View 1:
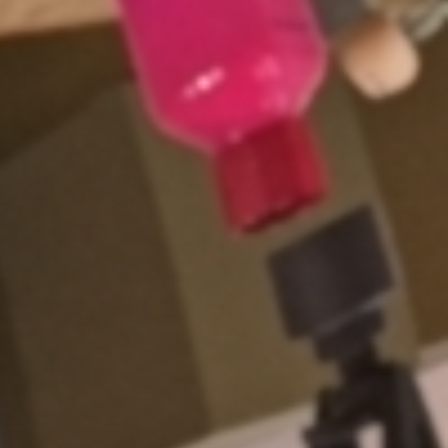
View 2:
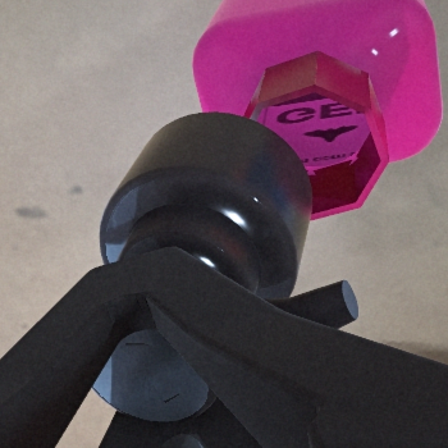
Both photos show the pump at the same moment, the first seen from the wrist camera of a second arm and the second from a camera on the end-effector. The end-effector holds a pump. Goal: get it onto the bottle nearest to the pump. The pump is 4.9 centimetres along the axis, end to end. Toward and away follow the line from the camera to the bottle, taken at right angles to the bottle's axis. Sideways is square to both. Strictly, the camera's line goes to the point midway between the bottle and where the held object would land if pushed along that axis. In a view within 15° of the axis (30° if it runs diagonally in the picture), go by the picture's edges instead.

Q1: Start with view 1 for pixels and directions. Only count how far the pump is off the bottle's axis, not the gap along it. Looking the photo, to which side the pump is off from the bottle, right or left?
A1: Right
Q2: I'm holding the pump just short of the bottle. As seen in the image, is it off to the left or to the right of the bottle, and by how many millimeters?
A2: To the right, 9 mm
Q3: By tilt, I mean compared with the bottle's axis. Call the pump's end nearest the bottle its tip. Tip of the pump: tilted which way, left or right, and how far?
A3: 3° to the left
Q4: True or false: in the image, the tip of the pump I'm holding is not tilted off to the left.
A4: False
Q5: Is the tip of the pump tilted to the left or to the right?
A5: The tip is tilted to the left.
